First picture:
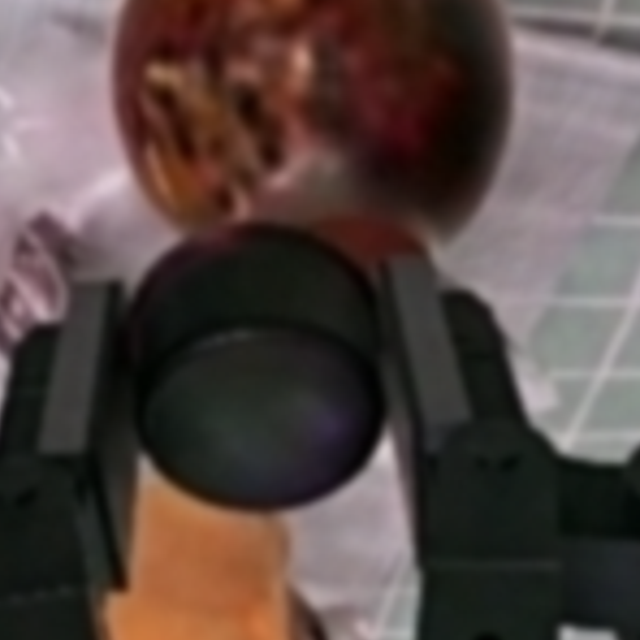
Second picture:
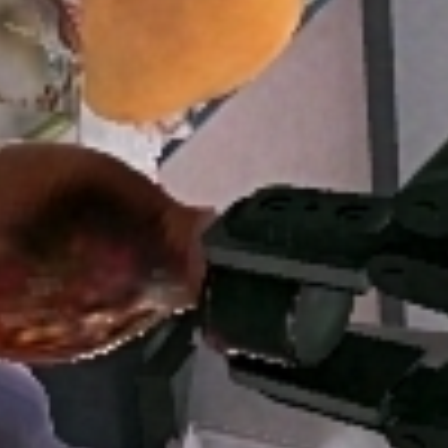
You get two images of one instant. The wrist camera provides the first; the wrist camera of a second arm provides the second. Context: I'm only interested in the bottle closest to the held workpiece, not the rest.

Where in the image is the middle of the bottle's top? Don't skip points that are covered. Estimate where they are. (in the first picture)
(338, 287)
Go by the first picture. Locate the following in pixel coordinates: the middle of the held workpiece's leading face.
(254, 328)
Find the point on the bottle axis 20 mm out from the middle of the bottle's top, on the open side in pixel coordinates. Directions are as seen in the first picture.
(353, 404)
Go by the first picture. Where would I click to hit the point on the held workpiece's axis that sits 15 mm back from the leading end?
(259, 398)
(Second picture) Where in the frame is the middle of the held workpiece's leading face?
(236, 291)
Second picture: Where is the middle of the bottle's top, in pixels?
(207, 258)
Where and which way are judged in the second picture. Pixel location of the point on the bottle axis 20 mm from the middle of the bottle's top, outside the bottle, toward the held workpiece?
(298, 261)
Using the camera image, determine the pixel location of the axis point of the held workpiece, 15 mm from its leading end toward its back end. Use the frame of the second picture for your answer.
(298, 303)
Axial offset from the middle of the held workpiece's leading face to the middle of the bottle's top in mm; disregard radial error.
4.7 mm
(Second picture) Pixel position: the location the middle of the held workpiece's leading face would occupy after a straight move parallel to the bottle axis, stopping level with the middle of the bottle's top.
(216, 290)
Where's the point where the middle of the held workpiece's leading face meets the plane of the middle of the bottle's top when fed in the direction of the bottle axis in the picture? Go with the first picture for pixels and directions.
(253, 302)
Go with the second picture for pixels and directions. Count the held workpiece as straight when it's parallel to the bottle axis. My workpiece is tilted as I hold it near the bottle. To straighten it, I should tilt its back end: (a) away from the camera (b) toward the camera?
a
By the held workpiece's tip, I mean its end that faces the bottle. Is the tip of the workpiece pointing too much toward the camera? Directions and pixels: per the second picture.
No
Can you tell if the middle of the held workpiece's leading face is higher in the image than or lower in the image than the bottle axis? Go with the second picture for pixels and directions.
Lower
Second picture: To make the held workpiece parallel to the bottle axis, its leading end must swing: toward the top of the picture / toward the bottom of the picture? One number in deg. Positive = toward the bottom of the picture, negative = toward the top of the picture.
8
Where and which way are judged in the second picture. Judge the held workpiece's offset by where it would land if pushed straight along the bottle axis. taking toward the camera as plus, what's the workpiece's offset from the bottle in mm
-8.5 mm
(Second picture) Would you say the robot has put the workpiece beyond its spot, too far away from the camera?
Yes
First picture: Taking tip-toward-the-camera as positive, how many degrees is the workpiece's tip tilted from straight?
-14 degrees
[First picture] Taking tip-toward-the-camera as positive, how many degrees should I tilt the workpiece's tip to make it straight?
14 degrees
